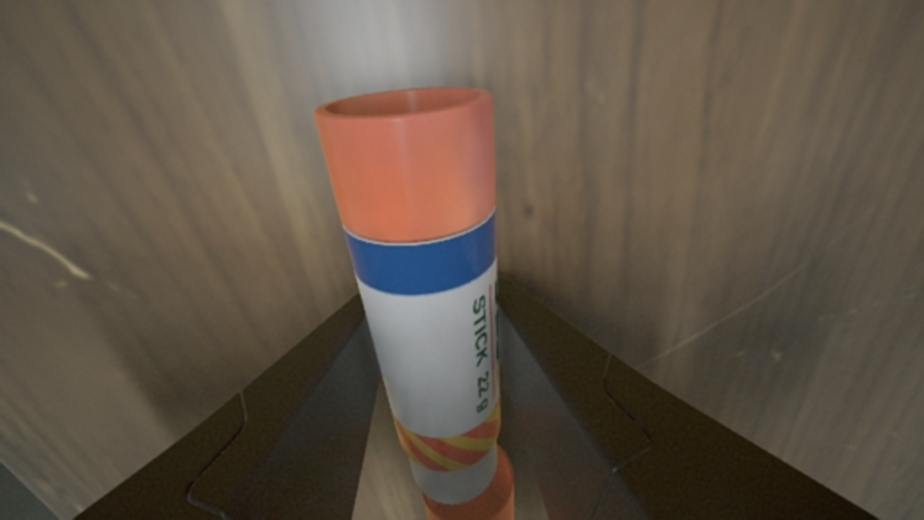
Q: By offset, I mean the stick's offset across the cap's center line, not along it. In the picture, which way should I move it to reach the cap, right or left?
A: right
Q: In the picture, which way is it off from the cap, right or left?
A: left
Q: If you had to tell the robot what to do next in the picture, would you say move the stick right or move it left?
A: I'd say move it right.
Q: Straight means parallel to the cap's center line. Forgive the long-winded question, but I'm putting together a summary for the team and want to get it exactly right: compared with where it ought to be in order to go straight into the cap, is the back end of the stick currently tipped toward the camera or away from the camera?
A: Toward
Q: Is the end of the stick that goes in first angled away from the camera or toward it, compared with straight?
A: away
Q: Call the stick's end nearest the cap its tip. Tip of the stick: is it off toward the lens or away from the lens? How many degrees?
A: Away from the lens, 5°
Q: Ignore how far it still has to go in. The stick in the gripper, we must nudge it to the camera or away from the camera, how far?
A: To the camera, 1.6 mm.
